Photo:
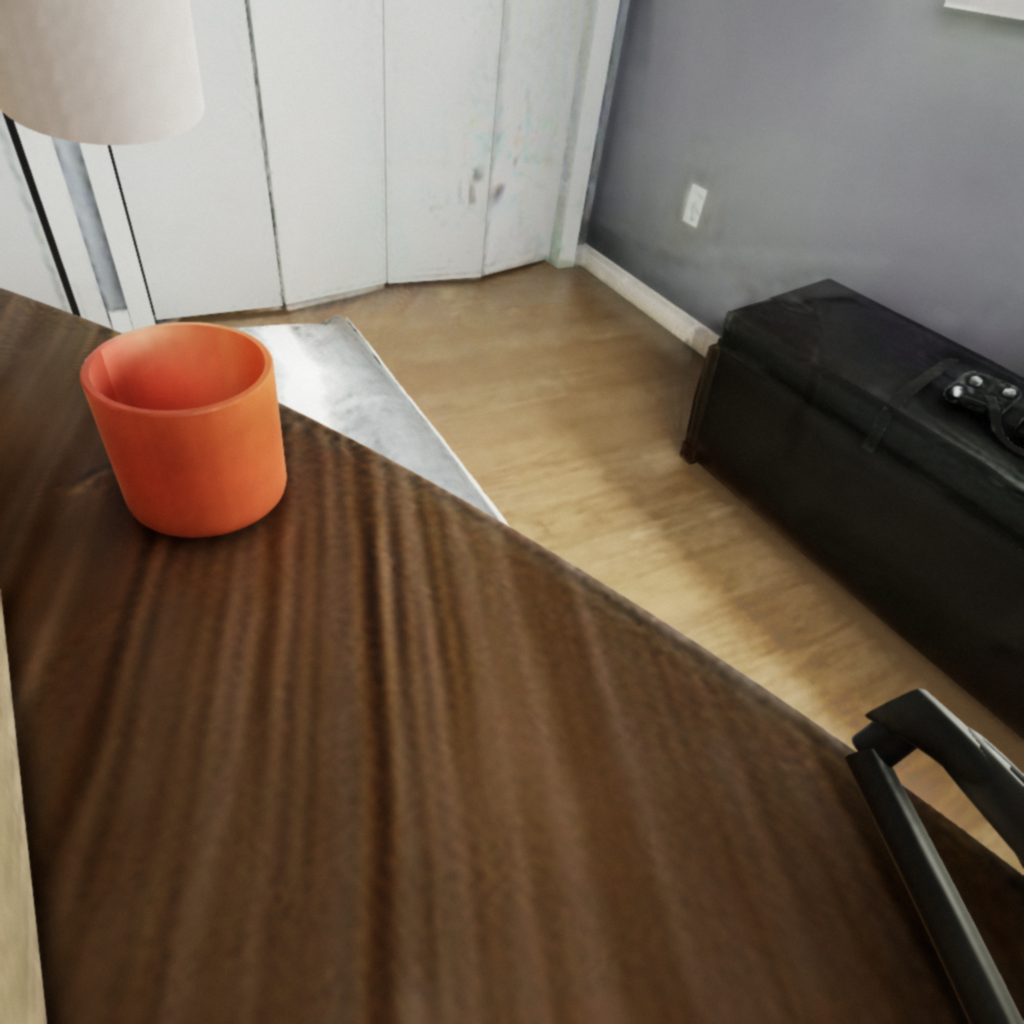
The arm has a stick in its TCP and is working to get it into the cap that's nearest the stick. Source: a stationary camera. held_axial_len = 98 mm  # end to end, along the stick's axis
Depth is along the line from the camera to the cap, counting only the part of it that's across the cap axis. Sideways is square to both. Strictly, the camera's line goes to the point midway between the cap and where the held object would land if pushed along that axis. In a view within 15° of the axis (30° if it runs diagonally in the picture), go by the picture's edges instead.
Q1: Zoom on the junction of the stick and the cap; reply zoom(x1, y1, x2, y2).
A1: zoom(0, 0, 620, 620)
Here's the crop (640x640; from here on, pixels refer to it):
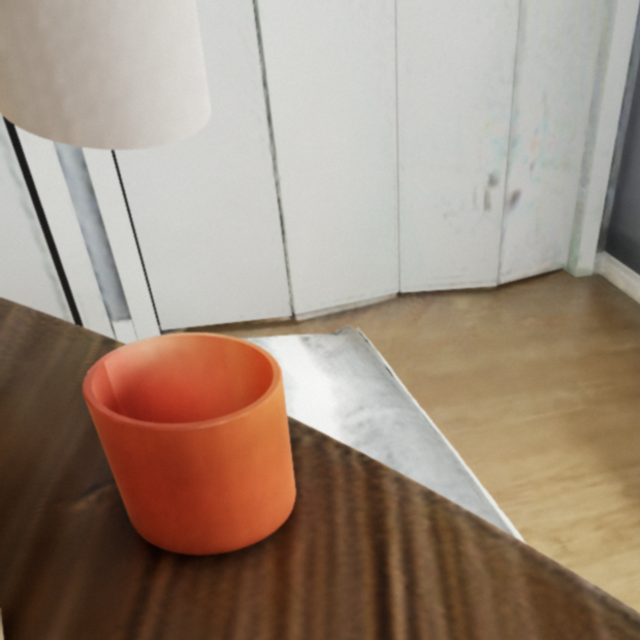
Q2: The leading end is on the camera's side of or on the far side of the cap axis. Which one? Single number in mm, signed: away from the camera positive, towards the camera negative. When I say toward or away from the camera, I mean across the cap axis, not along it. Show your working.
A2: Leading end at (107, 100), cap at (186, 375)
Gap along the axis ≈ 32.1 mm
Pushed straight in, it lands at (166, 338)
Its miss has a component of 39.5 px away from the camera
Scale that way ≈ 3.42 px/mm
Offset = 39.5 / 3.42 = 11.5 mm
So: 11.5
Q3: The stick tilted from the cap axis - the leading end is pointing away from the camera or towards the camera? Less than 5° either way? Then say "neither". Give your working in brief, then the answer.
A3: If it were straight, the stick would be seen about 77° from end-on
It's seen about 66° from end-on
Its top leans 77 - 66 = 11° towards the camera, so its leading end points away from the camera
So: Away
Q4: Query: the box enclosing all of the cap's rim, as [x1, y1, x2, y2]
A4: [92, 335, 274, 423]
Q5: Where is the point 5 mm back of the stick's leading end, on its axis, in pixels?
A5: (95, 55)
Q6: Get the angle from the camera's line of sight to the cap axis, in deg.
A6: 59
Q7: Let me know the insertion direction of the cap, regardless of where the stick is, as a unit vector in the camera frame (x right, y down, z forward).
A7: [-0.13, 0.72, 0.68]
